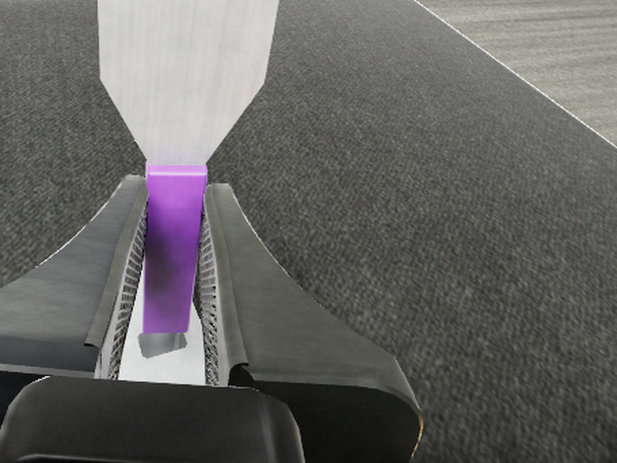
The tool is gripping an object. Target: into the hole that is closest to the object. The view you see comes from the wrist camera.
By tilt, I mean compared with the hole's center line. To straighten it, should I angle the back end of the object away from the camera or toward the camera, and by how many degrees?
Toward the camera, 5 degrees
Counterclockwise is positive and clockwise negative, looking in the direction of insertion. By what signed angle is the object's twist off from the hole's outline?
-15°
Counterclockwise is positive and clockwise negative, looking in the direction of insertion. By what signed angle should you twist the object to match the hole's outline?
+15°
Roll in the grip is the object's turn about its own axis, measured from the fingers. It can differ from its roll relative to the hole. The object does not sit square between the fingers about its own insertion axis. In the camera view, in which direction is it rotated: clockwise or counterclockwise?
Counterclockwise
